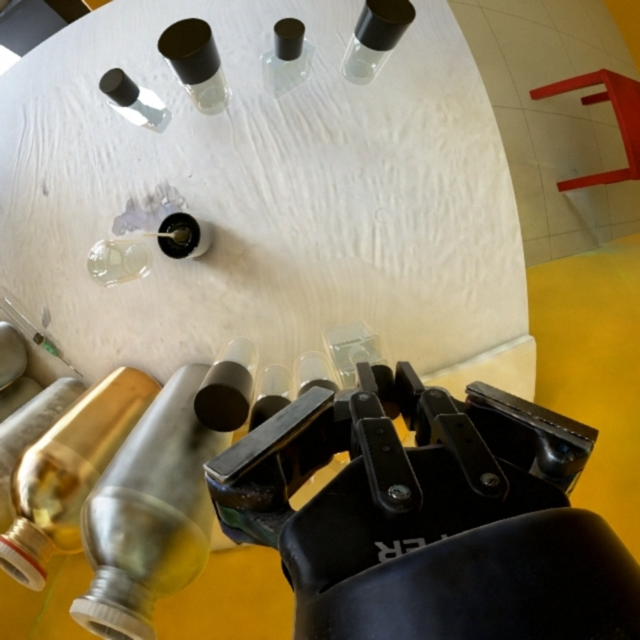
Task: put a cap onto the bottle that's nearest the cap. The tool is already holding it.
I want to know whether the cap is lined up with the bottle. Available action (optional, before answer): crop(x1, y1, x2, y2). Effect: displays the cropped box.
crop(310, 350, 410, 450)
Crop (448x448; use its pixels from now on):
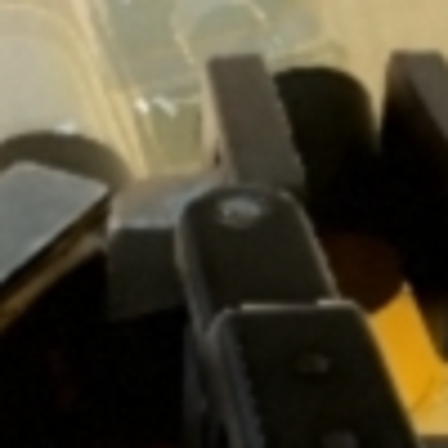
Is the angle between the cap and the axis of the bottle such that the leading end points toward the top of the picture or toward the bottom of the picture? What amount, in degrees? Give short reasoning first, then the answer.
Leading end at (301, 118)
20 mm back along its center line: (322, 235)
If it were straight, that would be at (348, 185)
The difference has a component of 54.7 px toward the bottom of the picture
At about 7.38 px/mm, that's 54.7 / 7.38 = 7.4 mm
Its rear end leans asin(7.4 / 20) = 22° that way, so its leading end points toward the top of the picture
=> 22 degrees up
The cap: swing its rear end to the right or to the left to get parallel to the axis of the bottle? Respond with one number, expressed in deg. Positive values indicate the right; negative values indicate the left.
6
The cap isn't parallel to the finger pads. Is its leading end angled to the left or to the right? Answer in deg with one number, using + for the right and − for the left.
0
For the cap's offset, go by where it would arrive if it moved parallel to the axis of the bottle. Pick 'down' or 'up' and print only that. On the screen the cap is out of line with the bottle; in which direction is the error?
down
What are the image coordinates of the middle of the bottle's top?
(229, 44)
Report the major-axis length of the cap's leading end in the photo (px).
146
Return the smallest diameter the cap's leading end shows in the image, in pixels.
99
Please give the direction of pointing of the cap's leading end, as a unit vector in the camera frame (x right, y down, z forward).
[0.00, -0.58, 0.81]
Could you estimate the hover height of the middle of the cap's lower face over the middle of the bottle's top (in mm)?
23.3
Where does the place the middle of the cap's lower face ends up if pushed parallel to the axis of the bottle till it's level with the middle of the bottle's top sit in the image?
(256, 54)
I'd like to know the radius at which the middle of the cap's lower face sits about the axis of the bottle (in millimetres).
4.6
